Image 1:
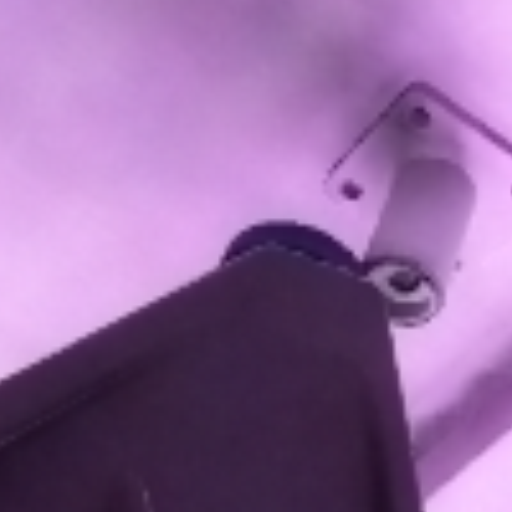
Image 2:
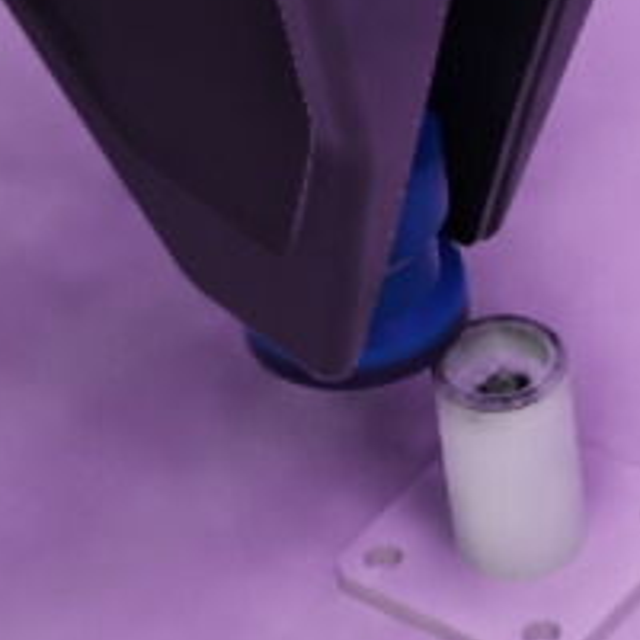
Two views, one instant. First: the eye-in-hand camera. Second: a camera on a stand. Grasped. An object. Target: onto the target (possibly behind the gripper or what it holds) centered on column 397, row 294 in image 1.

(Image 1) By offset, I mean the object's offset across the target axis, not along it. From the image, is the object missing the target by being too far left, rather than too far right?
Yes
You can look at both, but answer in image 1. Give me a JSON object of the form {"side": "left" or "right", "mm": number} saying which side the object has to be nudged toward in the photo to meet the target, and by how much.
{"side": "right", "mm": 8.7}
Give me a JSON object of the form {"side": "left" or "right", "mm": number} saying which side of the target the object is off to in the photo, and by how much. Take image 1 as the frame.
{"side": "left", "mm": 8.7}
